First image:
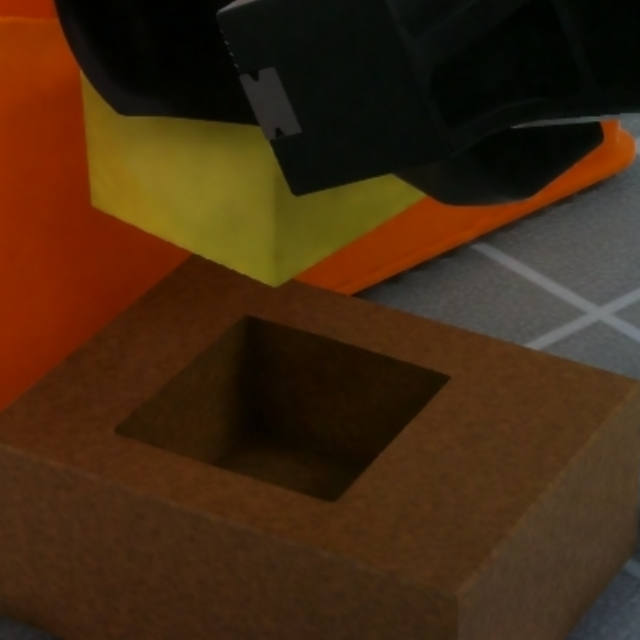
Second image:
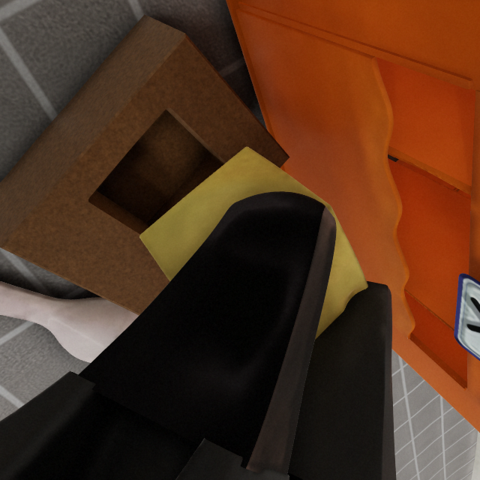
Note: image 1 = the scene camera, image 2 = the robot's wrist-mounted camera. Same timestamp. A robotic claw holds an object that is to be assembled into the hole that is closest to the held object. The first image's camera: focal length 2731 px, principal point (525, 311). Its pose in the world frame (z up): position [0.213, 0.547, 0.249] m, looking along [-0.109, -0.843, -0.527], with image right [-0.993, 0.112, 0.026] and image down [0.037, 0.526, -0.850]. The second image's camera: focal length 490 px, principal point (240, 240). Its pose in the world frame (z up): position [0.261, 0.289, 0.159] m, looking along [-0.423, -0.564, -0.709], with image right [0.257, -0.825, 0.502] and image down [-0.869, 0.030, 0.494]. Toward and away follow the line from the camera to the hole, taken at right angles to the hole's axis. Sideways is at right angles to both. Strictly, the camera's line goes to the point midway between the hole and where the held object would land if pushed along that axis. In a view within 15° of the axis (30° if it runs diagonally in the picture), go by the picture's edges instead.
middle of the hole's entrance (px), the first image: (286, 403)
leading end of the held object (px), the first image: (267, 198)
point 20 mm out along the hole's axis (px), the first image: (283, 284)
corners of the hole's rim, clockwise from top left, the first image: (109, 432), (245, 313), (457, 376), (331, 504)
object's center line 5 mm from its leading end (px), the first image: (266, 166)
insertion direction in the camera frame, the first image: [-0.03, 0.85, 0.53]
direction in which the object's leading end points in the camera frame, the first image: [-0.01, 0.85, 0.53]
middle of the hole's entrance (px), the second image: (168, 186)
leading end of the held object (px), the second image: (223, 232)
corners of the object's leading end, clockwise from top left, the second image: (136, 234), (245, 143), (294, 229), (205, 307)
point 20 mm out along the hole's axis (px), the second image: (196, 215)
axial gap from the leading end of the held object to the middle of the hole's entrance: 33.1 mm
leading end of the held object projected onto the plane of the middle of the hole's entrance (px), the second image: (173, 180)
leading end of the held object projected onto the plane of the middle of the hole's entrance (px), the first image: (273, 399)
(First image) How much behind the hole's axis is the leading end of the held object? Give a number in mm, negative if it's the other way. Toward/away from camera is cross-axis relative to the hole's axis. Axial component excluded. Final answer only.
1.1
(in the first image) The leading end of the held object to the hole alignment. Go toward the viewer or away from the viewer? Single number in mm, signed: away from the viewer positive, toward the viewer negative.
-1.1
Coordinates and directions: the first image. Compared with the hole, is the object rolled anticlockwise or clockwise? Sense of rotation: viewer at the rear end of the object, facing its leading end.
clockwise
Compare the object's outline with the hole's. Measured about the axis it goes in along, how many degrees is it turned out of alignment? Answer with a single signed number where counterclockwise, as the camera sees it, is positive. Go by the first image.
-11 degrees
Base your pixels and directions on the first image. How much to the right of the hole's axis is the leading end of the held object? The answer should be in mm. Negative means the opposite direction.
-1.9
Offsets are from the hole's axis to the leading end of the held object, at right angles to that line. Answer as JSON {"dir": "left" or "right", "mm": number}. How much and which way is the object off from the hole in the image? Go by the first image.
{"dir": "left", "mm": 1.9}
